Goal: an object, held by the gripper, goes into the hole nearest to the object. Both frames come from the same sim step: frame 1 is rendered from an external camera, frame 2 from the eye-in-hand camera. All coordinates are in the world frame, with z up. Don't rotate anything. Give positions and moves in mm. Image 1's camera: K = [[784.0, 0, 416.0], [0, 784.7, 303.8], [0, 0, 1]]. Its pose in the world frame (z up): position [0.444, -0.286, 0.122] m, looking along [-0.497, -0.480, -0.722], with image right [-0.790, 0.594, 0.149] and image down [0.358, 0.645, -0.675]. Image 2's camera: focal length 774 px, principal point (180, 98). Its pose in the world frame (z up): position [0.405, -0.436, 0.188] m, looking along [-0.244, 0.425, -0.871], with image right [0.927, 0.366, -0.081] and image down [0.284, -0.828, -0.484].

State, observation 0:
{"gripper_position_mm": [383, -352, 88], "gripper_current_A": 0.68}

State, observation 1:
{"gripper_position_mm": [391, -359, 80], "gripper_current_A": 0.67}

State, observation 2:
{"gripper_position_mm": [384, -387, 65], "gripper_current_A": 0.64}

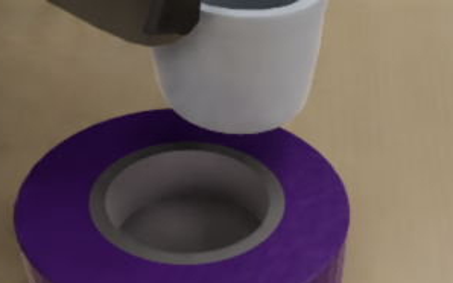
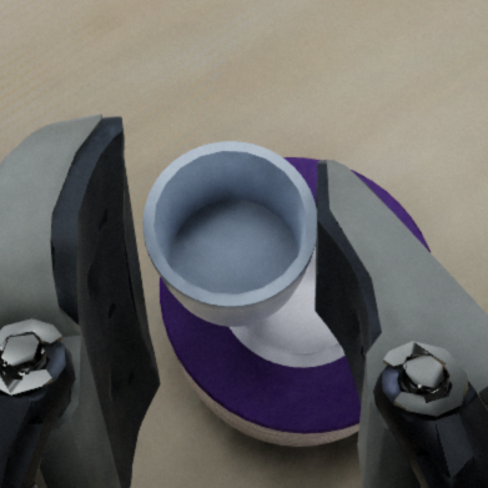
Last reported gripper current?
0.64 A
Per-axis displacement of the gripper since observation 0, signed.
[1, -35, -23]
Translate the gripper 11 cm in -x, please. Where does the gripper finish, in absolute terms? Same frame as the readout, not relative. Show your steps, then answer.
Now at [384, -387, 65]
Move by [-110, 0, 0]
x: 384 - 110 = 274
y: -387 + 0 = -387
z: 65 + 0 = 65
Final answer: [274, -387, 65]
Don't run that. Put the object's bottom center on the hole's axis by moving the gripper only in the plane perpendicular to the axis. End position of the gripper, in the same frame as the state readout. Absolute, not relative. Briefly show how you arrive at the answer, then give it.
Now at [384, -387, 65]
Move by [12, 5, 0]
x: 384 + 12 = 396
y: -387 + 5 = -382
z: 65 + 0 = 65
Final answer: [396, -382, 65]
